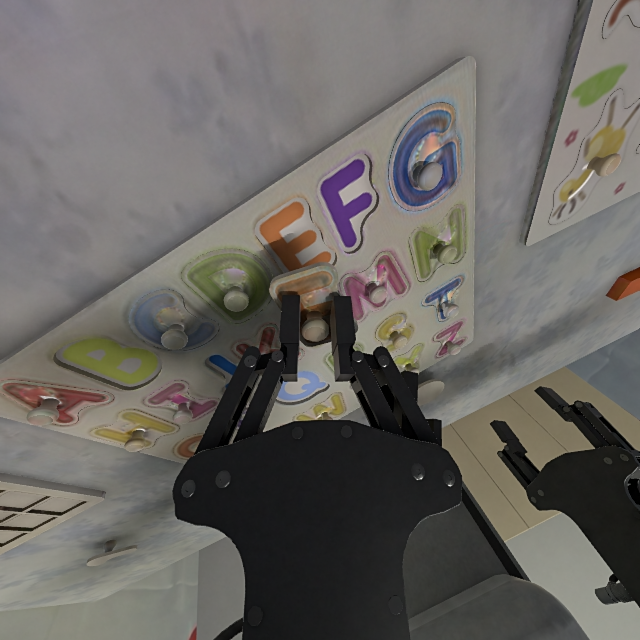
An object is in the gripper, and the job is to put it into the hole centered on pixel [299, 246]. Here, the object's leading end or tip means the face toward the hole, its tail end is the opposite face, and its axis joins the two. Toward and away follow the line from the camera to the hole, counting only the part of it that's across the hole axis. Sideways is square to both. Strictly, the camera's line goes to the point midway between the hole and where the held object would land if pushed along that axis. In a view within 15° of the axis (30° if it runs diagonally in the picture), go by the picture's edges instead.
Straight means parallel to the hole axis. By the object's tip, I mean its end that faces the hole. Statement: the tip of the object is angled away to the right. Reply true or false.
true
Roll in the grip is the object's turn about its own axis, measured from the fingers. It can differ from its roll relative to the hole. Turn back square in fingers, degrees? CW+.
+23°
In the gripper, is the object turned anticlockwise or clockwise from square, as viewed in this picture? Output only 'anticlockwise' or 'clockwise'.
anticlockwise
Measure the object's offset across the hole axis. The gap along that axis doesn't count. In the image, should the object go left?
No
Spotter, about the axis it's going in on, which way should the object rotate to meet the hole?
Counterclockwise
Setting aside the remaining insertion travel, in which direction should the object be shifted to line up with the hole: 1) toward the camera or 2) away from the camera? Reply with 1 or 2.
1
